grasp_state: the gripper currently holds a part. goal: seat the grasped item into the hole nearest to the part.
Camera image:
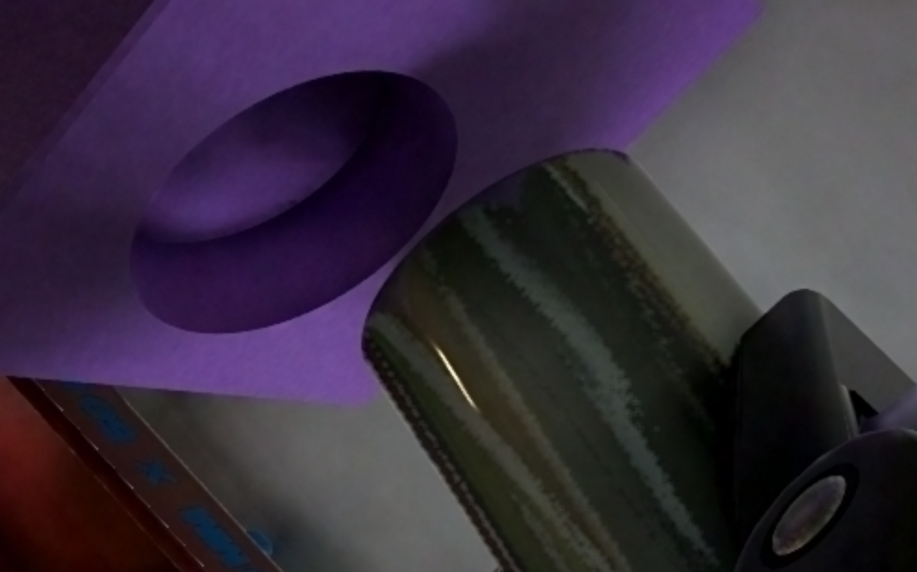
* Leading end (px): (505, 270)
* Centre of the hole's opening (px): (304, 213)

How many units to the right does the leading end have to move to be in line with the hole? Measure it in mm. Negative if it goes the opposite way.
-12.6

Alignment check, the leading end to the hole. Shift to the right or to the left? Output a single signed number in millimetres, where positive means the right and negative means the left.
-12.6
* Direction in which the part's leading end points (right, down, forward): [-0.55, -0.76, 0.35]

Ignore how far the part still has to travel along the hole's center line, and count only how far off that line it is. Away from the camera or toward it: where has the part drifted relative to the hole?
Away from it

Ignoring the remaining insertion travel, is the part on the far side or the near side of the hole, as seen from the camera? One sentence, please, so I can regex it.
It is on the far side.
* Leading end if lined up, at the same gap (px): (377, 320)
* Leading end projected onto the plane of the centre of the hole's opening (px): (431, 171)
